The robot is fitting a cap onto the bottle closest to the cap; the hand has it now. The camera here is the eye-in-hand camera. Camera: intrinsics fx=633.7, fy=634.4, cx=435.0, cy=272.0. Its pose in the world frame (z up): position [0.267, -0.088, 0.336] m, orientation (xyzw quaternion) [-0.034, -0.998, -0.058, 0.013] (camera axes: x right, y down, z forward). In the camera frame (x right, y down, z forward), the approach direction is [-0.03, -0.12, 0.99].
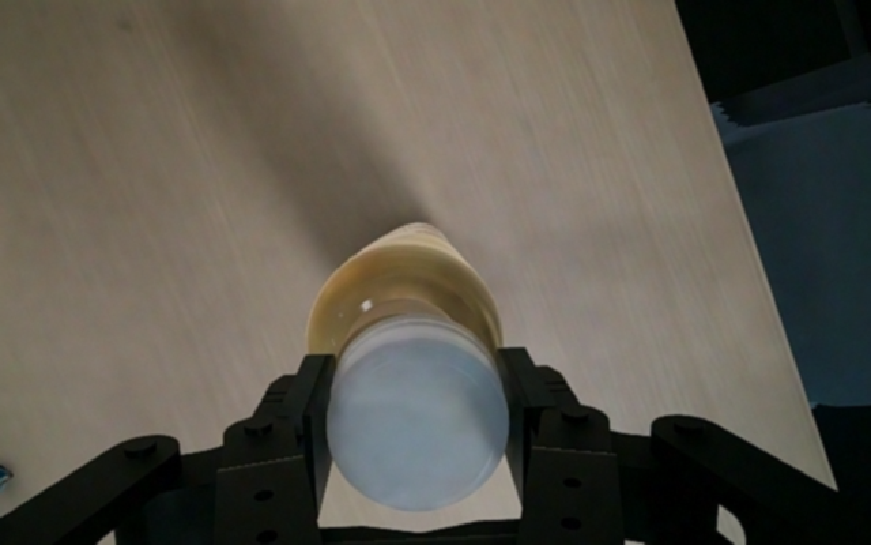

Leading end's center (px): (416, 394)
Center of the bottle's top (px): (402, 383)
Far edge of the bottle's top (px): (399, 451)
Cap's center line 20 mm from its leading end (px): (418, 430)
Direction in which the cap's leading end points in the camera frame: [-0.05, -0.19, 0.98]
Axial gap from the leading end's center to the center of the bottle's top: 4.1 mm
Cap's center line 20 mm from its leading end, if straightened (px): (416, 423)
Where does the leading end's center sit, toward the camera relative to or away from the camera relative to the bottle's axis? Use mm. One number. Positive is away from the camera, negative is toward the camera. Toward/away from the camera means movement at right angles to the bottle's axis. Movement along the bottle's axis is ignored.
1.6
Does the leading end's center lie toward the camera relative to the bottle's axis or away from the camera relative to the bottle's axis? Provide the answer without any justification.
Away
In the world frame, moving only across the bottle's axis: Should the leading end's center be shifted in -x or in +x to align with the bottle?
+x
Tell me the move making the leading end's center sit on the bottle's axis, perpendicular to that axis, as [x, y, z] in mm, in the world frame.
[3.5, -2.0, 0.0]
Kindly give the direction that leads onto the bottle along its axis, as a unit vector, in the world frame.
[0.00, 0.00, -1.00]
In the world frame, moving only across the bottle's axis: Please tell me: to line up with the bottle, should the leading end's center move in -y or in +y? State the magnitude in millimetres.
-y, 2.0 mm
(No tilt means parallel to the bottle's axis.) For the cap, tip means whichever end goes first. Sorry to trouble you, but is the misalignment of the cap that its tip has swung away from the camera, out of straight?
No
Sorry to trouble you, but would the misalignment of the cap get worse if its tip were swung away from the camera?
No
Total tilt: 4.6 deg
